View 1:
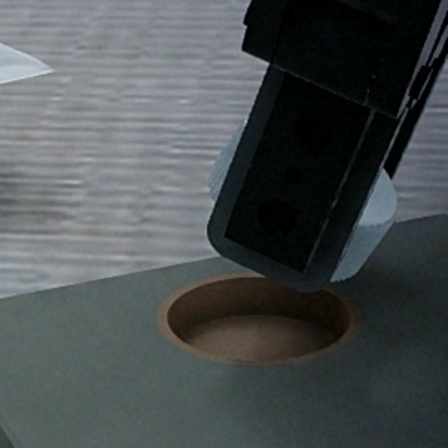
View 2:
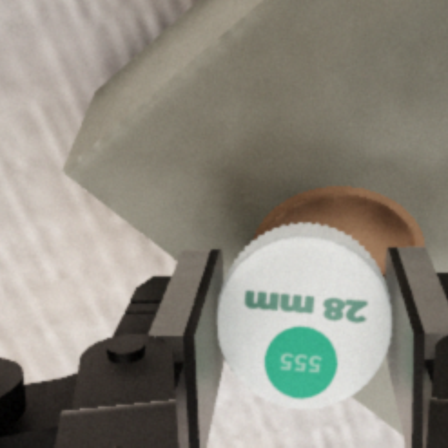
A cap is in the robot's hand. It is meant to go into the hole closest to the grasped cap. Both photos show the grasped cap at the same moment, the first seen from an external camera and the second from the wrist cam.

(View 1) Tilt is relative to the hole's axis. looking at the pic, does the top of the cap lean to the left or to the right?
right

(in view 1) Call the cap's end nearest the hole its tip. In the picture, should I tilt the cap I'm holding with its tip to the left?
No

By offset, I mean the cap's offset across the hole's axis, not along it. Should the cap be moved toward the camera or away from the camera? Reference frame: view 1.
toward the camera

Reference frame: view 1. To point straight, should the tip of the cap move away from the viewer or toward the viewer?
toward

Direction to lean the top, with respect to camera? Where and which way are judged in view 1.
Away from the camera.

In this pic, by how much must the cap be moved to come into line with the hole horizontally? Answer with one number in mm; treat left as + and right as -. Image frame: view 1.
+4 mm

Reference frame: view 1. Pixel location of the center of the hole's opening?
(258, 316)

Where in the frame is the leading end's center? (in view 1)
(285, 217)

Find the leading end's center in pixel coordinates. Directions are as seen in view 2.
(304, 305)

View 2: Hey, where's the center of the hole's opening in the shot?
(338, 256)

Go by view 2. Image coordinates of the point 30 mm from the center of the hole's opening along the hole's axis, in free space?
(343, 370)

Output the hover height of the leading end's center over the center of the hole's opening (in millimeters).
16

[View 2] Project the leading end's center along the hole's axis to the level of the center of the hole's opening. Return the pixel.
(304, 247)

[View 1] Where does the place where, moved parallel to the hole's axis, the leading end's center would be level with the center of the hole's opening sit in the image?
(283, 302)

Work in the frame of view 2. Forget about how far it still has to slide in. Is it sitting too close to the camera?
Yes

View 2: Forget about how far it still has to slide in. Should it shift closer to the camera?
No
